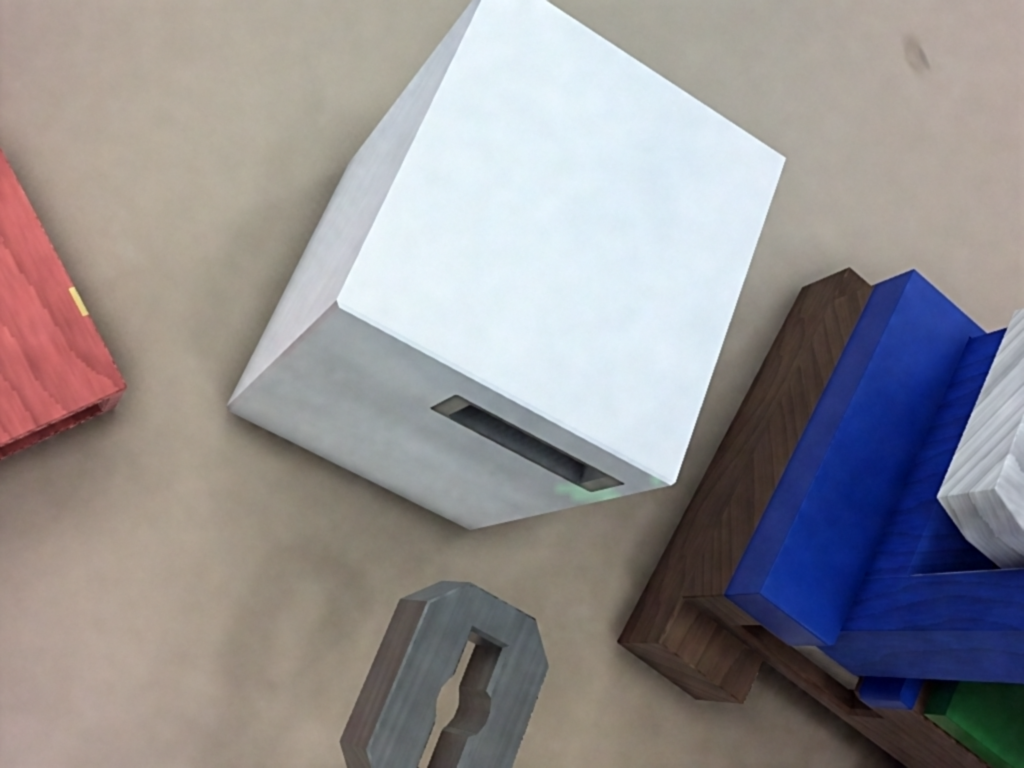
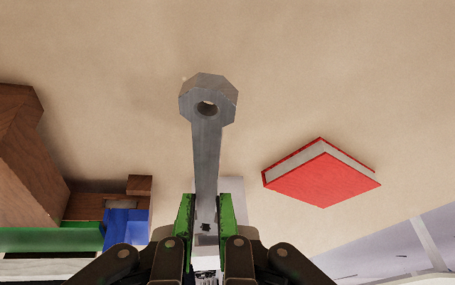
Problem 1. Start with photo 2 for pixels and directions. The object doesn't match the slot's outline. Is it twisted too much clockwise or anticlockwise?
clockwise

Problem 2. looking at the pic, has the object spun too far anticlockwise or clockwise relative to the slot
clockwise

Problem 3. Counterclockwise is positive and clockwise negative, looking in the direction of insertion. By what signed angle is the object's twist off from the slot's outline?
-11.8°

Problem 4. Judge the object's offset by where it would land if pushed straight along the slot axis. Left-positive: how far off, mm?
3.8 mm

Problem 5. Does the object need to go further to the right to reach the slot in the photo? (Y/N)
Y

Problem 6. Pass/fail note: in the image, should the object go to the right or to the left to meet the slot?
To the right

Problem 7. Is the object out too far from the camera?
Yes
